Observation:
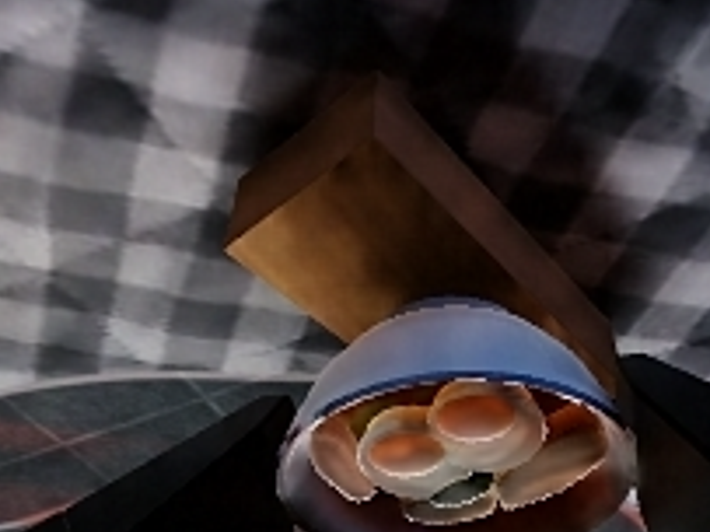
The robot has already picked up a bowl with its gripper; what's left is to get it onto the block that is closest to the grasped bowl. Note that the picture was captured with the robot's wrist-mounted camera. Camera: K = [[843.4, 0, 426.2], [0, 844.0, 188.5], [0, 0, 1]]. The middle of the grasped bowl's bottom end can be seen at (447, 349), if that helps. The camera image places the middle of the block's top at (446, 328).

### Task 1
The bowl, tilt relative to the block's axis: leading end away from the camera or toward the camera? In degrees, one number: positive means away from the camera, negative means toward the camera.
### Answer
0
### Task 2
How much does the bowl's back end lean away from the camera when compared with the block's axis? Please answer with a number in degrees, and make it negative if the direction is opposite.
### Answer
0
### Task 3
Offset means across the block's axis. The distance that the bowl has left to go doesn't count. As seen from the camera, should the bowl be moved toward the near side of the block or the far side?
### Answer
far
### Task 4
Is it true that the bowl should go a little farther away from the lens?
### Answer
Yes
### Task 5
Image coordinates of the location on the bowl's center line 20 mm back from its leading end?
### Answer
(456, 485)
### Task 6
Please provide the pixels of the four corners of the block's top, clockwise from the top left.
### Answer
(207, 242), (375, 137), (640, 398), (493, 457)
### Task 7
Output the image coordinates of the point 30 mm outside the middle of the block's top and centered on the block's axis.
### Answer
(455, 530)
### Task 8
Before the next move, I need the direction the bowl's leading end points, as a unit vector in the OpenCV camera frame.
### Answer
[-0.03, -0.66, 0.75]
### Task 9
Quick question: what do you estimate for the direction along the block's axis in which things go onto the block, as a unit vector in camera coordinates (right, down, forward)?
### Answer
[-0.02, -0.66, 0.75]
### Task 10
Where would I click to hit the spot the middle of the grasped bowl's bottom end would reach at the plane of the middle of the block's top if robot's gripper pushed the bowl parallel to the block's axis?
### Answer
(446, 315)
